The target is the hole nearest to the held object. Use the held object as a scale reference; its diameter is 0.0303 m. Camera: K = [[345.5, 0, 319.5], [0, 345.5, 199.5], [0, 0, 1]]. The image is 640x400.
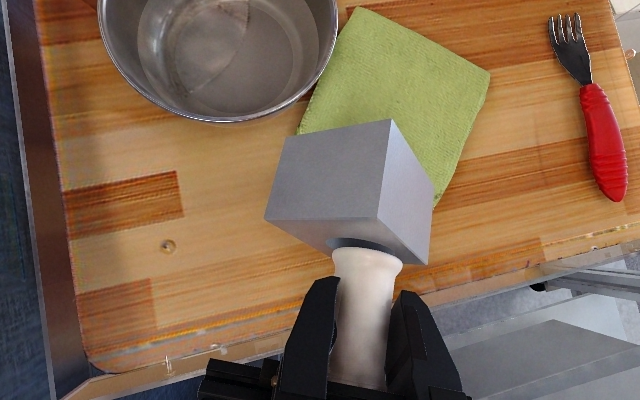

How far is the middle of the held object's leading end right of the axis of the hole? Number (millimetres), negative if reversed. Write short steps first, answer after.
Leading end at [367, 256], hole at [359, 248]
Gap along the axis ≈ 3.8 mm
Pushed straight in, it lands at [368, 248]
Its miss has a component of 8.7 px right
Scale that way ≈ 2.28 px/mm
Offset = 8.7 / 2.28 = 3.8 mm
Answer: 3.8
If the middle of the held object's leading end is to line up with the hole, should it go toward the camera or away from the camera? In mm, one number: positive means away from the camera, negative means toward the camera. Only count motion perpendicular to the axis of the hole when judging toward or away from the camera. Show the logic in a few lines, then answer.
Leading end at [367, 256], hole at [359, 248]
Gap along the axis ≈ 3.8 mm
Pushed straight in, it lands at [368, 248]
Its miss has a component of 2.1 px toward the camera
Scale that way ≈ 0.57 px/mm
Offset = 2.1 / 0.57 = 3.7 mm
Answer: 3.7
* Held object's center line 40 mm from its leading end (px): [352, 355]
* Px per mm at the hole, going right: 2.2
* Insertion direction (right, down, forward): [0.20, -0.91, 0.36]
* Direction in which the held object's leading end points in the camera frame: [0.20, -0.91, 0.36]
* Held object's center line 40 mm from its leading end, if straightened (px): [351, 355]
